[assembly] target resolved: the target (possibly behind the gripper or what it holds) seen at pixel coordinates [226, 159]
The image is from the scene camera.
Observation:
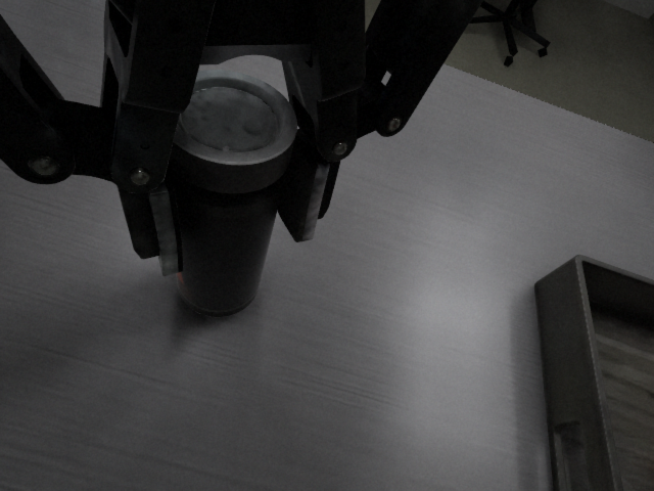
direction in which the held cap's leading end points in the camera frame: [-0.25, 0.54, 0.80]

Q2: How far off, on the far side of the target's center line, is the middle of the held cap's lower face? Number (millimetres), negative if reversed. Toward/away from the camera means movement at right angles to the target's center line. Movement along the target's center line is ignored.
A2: 0.3

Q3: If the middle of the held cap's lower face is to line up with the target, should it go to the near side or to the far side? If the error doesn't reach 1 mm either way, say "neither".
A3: neither
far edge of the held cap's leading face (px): (230, 103)

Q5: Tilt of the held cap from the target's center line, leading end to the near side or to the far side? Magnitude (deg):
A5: 1° to the near side
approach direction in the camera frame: [-0.25, 0.52, 0.82]
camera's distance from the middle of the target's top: 14.1 cm
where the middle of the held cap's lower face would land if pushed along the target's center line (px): (227, 158)
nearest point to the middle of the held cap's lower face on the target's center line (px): (227, 145)
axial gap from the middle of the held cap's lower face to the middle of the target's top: 6.4 mm
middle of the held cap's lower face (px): (228, 144)
